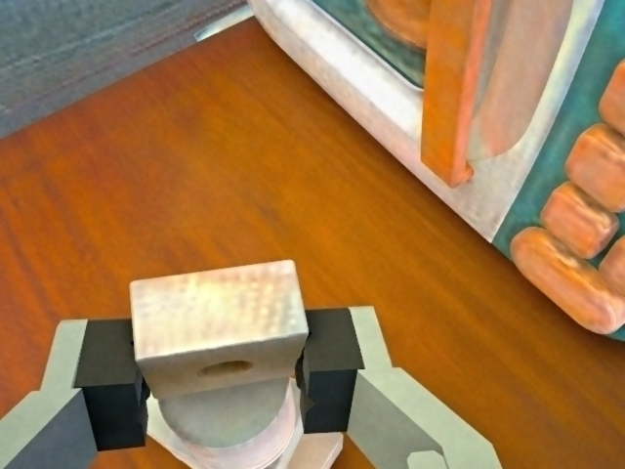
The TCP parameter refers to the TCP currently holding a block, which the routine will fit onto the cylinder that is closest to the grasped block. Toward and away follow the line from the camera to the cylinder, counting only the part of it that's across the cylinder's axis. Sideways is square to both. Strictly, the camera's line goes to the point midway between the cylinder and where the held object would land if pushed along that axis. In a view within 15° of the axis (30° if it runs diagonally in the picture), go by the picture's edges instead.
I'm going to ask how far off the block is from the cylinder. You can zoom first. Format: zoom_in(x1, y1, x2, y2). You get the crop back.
zoom_in(80, 159, 390, 469)
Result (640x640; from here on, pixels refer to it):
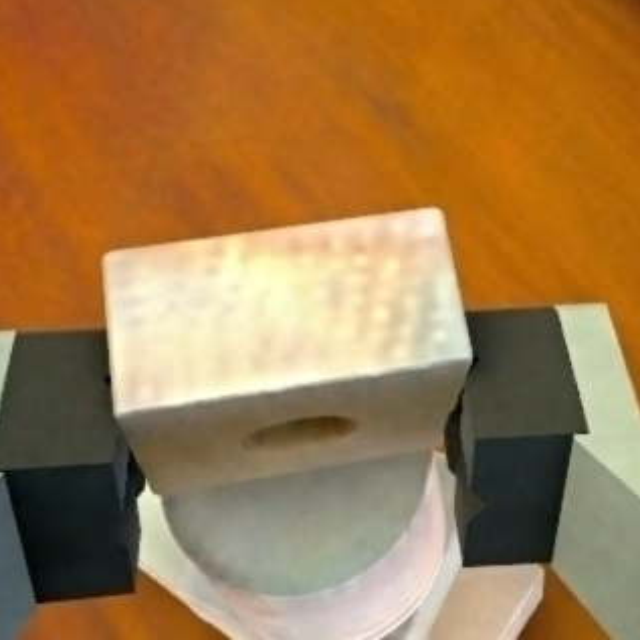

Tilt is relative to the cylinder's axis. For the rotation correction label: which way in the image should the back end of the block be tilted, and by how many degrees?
Left, 6°

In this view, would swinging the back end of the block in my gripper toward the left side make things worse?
No

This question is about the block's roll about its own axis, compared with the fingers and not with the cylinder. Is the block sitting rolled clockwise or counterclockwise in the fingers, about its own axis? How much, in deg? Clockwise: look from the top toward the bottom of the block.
Counterclockwise, 6°

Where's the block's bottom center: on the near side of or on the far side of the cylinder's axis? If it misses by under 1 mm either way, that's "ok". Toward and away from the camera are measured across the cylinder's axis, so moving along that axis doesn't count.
Far side

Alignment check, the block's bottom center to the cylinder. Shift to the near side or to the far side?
Near side

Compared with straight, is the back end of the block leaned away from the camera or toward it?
Toward the camera

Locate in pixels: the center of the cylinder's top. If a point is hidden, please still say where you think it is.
(295, 457)

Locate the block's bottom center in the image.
(291, 403)

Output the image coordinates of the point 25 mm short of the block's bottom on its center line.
(288, 320)

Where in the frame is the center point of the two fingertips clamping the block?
(295, 354)

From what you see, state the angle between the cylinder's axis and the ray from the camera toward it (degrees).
20°

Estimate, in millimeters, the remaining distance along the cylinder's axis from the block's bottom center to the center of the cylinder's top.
5 mm

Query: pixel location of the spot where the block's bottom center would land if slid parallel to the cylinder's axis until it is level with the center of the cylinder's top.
(298, 420)

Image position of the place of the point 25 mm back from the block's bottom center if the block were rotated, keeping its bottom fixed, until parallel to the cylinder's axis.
(247, 301)
